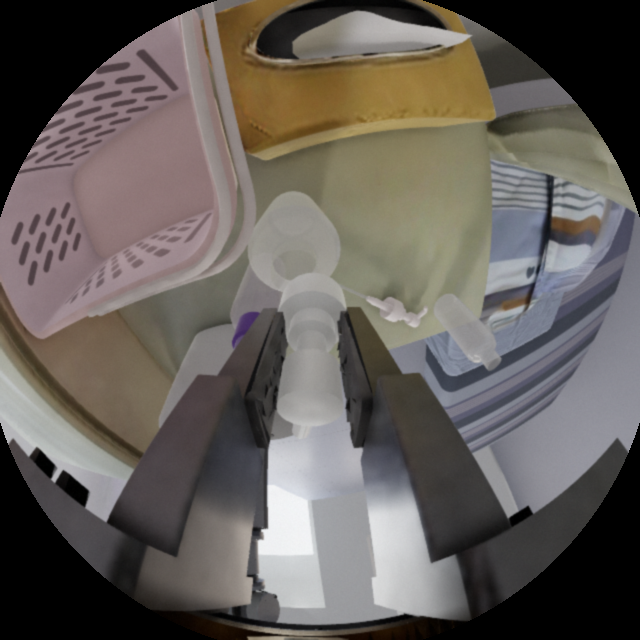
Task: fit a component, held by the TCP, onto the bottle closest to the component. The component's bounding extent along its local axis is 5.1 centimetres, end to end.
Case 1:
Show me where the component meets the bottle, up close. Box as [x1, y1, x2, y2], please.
[210, 170, 470, 430]
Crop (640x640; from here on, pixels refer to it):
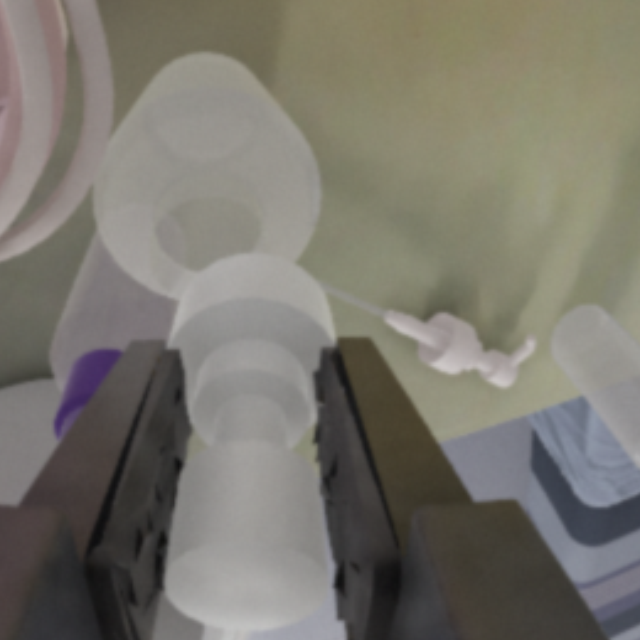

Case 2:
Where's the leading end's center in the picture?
[254, 322]

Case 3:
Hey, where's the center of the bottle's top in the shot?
[208, 223]

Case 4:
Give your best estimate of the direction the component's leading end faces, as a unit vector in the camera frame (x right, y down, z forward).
[0.00, -0.59, 0.81]

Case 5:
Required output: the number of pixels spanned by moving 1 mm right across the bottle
5.6

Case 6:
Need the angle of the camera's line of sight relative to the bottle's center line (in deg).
21 deg

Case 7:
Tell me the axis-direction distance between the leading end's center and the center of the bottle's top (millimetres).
16.2 mm

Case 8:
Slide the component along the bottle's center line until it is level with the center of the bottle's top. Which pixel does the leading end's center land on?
[246, 278]

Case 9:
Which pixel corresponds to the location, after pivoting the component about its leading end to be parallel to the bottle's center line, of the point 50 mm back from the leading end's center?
[301, 591]

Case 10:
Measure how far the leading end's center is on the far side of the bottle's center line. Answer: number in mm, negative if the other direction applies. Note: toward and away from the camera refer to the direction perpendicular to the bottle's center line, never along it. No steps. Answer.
11.8

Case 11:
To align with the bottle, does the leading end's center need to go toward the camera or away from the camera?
Toward

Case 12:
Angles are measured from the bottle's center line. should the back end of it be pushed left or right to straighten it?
right

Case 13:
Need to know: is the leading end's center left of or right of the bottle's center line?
Right

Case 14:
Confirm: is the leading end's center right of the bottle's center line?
Yes
